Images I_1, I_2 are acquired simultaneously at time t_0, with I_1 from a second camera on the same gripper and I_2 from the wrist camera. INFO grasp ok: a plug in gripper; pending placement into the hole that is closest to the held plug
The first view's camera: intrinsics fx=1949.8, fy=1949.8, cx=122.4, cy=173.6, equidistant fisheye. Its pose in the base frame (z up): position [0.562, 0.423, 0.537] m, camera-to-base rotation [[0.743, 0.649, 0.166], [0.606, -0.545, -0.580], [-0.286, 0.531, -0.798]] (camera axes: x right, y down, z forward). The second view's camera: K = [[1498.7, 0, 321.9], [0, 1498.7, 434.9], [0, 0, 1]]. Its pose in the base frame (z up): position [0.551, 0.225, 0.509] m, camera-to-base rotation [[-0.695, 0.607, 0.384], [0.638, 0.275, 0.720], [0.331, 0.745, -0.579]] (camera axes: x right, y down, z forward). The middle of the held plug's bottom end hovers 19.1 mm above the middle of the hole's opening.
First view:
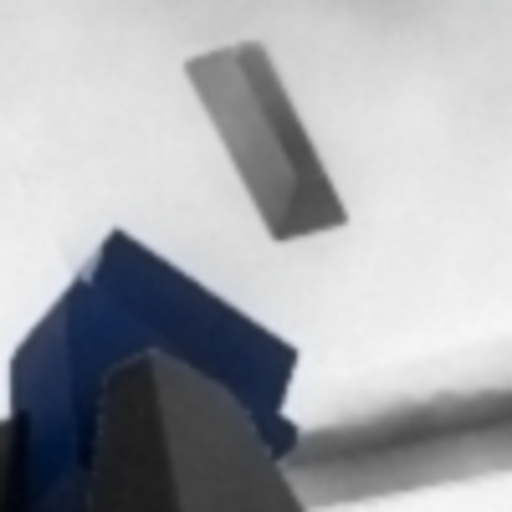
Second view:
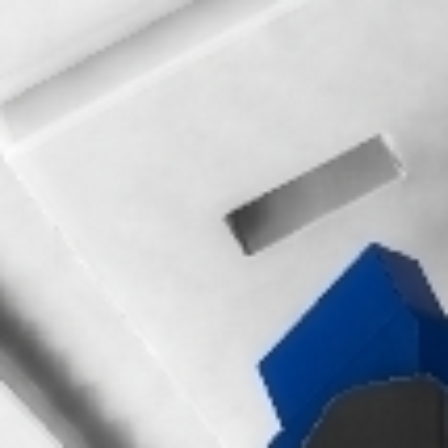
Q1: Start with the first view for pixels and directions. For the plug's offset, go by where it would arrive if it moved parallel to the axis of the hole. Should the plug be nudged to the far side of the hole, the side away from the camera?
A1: No
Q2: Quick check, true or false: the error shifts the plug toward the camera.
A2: False
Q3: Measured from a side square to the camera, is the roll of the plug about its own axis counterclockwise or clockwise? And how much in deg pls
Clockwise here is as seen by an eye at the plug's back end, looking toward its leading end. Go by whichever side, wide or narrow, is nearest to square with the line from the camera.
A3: 16 degrees clockwise
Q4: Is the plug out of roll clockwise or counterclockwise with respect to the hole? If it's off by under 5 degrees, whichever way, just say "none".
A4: counterclockwise
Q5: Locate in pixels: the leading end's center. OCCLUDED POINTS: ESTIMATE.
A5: (187, 313)
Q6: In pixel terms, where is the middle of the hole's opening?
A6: (266, 143)
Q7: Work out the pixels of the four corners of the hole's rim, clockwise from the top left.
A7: (180, 62), (257, 37), (349, 222), (274, 242)
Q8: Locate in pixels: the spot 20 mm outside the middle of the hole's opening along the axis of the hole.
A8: (209, 274)
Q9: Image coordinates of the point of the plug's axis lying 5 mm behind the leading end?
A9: (172, 350)
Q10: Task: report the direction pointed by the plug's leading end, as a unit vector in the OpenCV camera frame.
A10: [0.26, -0.54, 0.80]
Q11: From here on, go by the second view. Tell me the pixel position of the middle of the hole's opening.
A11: (316, 196)
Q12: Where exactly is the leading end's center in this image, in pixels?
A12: (335, 313)
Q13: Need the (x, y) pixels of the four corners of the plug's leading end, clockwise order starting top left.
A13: (372, 241), (418, 260), (302, 379), (255, 365)
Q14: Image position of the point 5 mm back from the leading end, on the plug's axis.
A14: (352, 350)
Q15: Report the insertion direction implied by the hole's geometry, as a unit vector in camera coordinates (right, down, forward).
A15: [-0.33, -0.75, 0.58]
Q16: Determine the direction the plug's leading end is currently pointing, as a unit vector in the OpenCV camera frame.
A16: [-0.32, -0.76, 0.56]
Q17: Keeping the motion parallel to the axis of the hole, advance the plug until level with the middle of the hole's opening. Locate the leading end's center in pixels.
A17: (275, 187)
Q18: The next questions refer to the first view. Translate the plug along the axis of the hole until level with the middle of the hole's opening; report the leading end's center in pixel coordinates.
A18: (243, 186)
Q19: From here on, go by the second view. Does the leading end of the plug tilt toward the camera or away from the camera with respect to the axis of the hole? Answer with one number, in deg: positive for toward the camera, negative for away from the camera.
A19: 1
